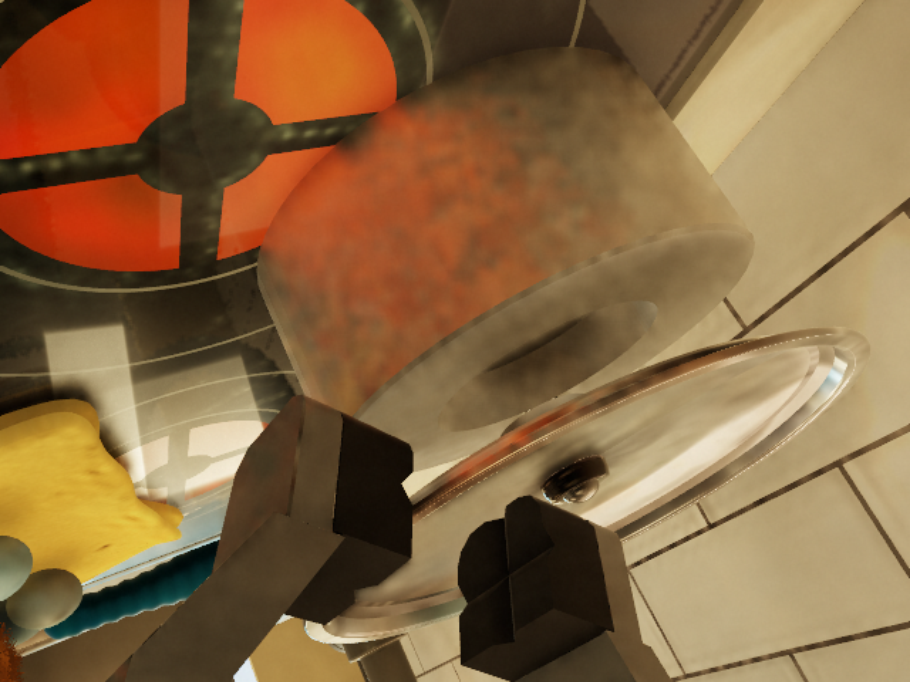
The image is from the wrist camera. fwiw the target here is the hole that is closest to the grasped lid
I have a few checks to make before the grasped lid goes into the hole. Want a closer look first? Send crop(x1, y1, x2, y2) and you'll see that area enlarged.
crop(270, 180, 770, 680)
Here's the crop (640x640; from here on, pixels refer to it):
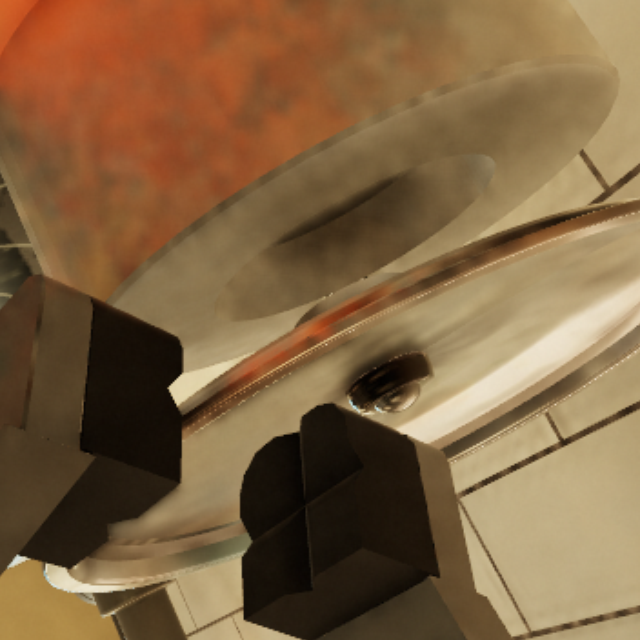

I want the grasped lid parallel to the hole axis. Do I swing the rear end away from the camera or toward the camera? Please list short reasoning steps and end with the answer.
If it were straight, the grasped lid would be seen about 79° from end-on
It's seen about 72° from end-on
Its rear end leans 79 - 72 = 7° toward the camera, so its leading end points away from the camera
So: Away

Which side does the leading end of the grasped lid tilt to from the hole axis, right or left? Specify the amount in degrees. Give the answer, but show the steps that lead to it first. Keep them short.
Leading end at [351, 307]
10 mm back along its center line: [386, 374]
If it were straight, that would be at [387, 375]
The difference has a component of 0.5 px left
At about 7.81 px/mm, that's 0.5 / 7.81 = 0.1 mm
Its rear end leans asin(0.1 / 10) = 1° that way, so its leading end points right
So: 1° right
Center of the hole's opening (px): [355, 243]
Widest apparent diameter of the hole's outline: 317 px
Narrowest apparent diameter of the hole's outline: 79 px
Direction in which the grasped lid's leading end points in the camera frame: [-0.40, -0.80, 0.44]
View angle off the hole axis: 76°
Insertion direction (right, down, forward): [-0.43, -0.84, 0.33]
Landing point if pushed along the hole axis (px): [327, 264]
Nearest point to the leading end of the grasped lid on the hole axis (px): [380, 288]
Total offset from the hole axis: 5.2 mm
